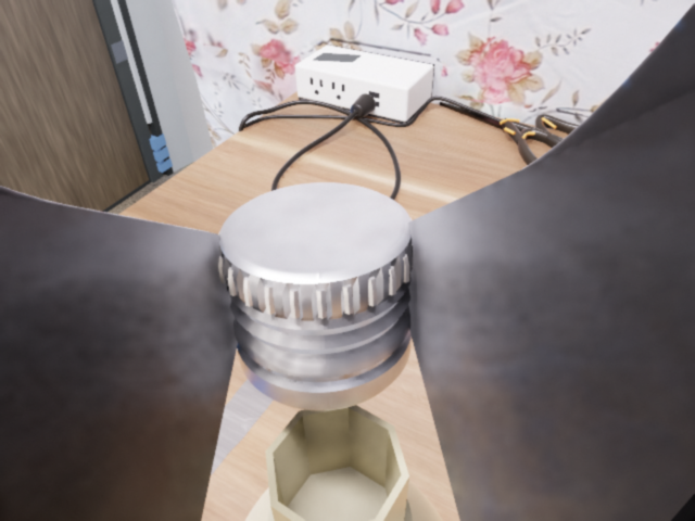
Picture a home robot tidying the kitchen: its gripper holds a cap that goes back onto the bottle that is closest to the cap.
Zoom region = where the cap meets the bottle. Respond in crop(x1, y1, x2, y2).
crop(80, 101, 500, 521)
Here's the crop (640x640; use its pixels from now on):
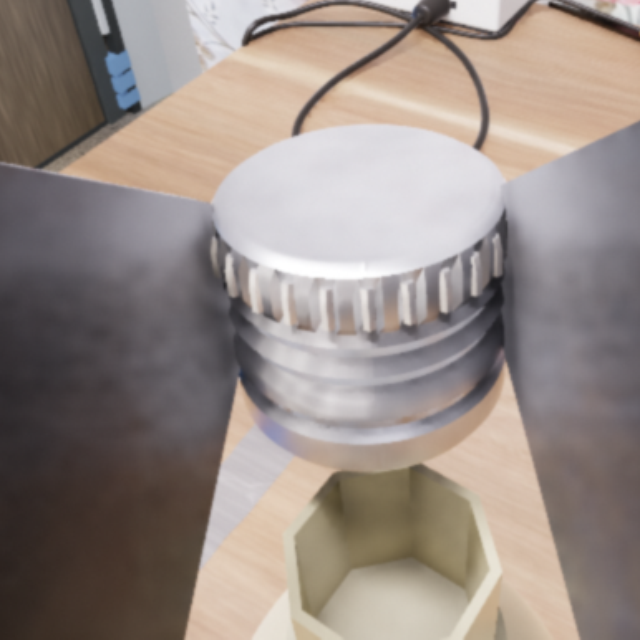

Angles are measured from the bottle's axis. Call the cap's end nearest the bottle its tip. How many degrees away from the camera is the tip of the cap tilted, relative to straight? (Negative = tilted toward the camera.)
-7°

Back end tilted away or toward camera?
away

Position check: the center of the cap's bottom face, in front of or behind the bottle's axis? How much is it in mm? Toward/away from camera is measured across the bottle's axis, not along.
behind, 17 mm

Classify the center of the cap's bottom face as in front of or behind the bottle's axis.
behind

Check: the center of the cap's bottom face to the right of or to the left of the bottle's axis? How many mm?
0 mm
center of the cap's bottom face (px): (374, 375)
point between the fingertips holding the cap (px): (358, 231)
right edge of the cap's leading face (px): (501, 365)
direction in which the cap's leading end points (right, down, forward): [0.04, 0.83, 0.56]
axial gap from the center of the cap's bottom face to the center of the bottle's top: 14 mm
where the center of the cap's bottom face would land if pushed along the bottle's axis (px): (379, 439)
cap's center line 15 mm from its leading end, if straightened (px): (368, 294)
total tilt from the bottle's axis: 7°
